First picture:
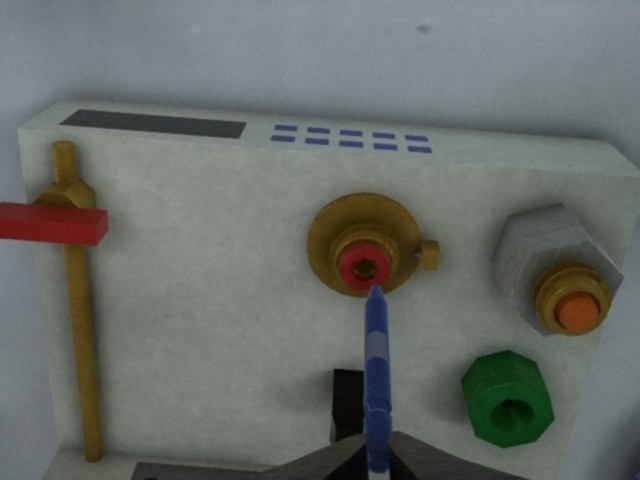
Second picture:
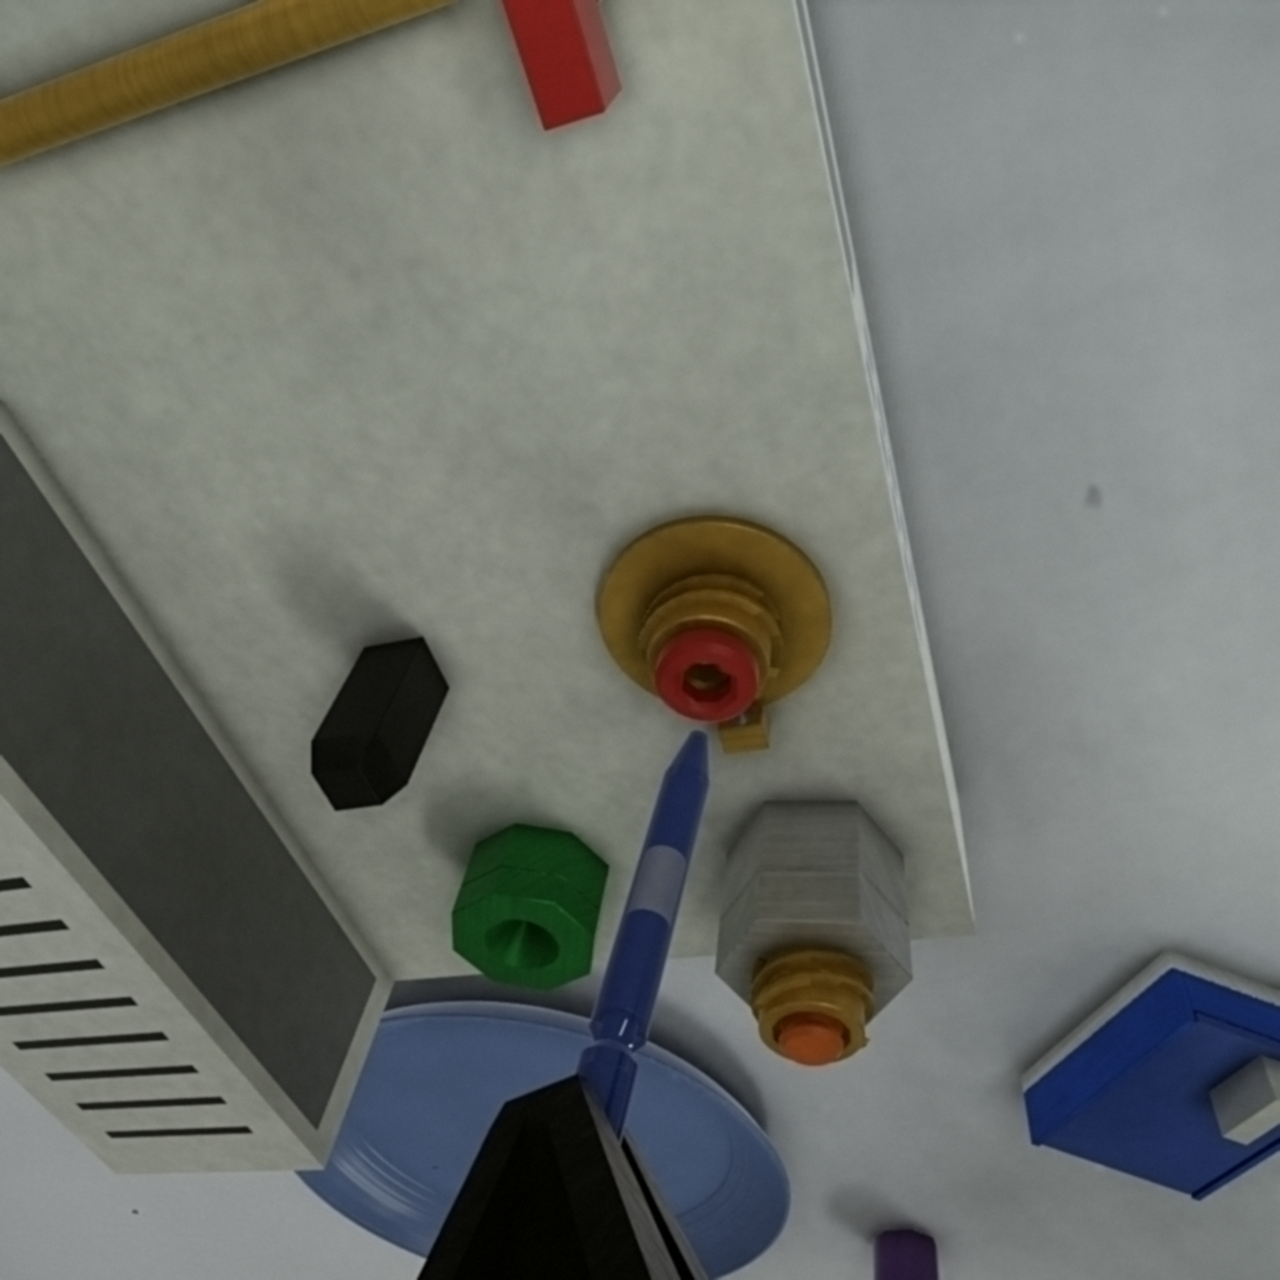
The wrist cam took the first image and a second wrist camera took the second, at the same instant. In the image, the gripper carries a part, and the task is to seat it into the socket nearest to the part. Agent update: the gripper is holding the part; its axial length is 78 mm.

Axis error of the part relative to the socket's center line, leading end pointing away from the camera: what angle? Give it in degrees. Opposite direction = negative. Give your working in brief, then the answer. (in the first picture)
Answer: Leading end at (375, 287)
50 mm back along its center line: (377, 389)
If it were straight, that would be at (381, 377)
The difference has a component of 12.1 px farther from the camera
At about 2.86 px/mm, that's 12.1 / 2.86 = 4.2 mm
Its tail end leans asin(4.2 / 50) = 5° that way, so its leading end points closer to the camera
Final answer: -5
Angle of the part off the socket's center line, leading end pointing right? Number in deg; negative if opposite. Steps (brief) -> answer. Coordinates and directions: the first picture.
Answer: Leading end at (375, 287)
50 mm back along its center line: (377, 389)
If it were straight, that would be at (381, 377)
The difference has a component of 4.8 px left
At about 3.55 px/mm, that's 4.8 / 3.55 = 1.4 mm
Its tail end leans asin(1.4 / 50) = 2° that way, so its leading end points right
Final answer: 2
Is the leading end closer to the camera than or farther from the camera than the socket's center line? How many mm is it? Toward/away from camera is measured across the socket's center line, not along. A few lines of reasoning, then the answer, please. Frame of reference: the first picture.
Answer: The first picture: leading end at (375, 287), socket at (364, 271)
The second picture: leading end at (698, 737), socket at (705, 687)
Let g be the gap along the axis, d the offset away from the first picture's camera, and s the offset to the right in the first picture
s ≈ 3.7 mm
In the first picture it looks 5.7 mm out along the axis: 0.48 g + 0.88 d - 0.01 s = 5.7
In the second picture it looks 0.1 mm across the axis (right is positive): -0.87 d + 0.5 s = 0.1
Solving: g = 8.3 mm, d = 2.0 mm
Final answer: 2.0 mm farther
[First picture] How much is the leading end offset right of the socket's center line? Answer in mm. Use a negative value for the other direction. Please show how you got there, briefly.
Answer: Leading end at (375, 287), socket at (364, 271)
Gap along the axis ≈ 8.3 mm
Pushed straight in, it lands at (375, 276)
Its miss has a component of 10.3 px right
Scale that way ≈ 2.81 px/mm
Offset = 10.3 / 2.81 = 3.7 mm
Final answer: 3.7
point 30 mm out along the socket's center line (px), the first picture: (366, 317)
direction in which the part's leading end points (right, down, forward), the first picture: [0.06, -0.51, 0.86]
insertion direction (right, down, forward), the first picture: [0.04, -0.44, 0.90]
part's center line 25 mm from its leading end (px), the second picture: (668, 846)
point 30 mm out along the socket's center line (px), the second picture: (687, 811)
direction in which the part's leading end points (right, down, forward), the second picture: [0.22, -0.60, 0.77]
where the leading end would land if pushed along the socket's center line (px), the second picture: (703, 705)
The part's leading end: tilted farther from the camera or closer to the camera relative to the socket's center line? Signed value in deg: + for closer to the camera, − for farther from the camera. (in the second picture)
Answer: 1
